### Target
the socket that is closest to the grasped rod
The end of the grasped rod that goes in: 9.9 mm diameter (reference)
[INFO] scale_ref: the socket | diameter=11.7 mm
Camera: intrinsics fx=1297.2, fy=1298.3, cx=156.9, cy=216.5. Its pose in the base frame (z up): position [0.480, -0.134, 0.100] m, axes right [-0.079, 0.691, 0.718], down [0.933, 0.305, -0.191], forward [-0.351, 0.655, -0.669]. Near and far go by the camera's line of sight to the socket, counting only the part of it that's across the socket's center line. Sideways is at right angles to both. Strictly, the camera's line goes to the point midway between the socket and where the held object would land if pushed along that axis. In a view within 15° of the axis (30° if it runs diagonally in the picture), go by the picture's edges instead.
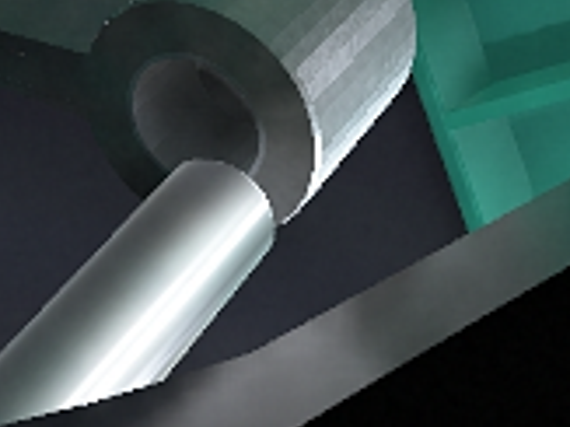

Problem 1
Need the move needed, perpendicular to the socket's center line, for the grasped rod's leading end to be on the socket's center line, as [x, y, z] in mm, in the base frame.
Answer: [-4.5, -5.3, 0.0]
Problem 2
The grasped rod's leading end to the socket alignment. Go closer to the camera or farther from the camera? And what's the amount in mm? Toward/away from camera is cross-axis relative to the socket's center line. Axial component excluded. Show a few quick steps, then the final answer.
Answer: Leading end at (226, 203), socket at (194, 124)
Gap along the axis ≈ 1.3 mm
Pushed straight in, it lands at (233, 196)
Its miss has a component of 24.2 px farther from the camera
Scale that way ≈ 9.0 px/mm
Offset = 24.2 / 9.0 = 2.7 mm
Final answer: 2.7 mm closer
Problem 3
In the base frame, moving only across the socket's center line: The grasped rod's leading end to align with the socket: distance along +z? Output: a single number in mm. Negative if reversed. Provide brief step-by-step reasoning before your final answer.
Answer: Move right ≈ -6.4 mm, along [0.59, 0.71, 0.38]
Move farther from the camera ≈ -2.7 mm, along [0.25, 0.29, -0.92]
z: -6.4 × 0.38 + -2.7 × -0.92 = 0.1 mm
Final answer: 0.1
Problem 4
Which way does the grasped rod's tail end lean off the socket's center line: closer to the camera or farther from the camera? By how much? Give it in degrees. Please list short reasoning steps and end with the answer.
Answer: Leading end at (226, 203)
20 mm back along its center line: (88, 360)
If it were straight, that would be at (94, 347)
The difference has a component of 14.3 px farther from the camera
At about 8.53 px/mm, that's 14.3 / 8.53 = 1.7 mm
Its tail end leans asin(1.7 / 20) = 5° that way, so its leading end points closer to the camera
Final answer: 5° farther
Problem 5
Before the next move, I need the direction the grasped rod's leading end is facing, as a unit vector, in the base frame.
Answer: [-0.79, 0.60, 0.07]
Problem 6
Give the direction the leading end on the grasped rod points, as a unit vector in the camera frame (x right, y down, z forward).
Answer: [0.53, -0.57, 0.63]
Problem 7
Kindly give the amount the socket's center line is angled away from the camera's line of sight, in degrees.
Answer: 42
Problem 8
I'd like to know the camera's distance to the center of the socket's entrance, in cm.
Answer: 10.5 cm
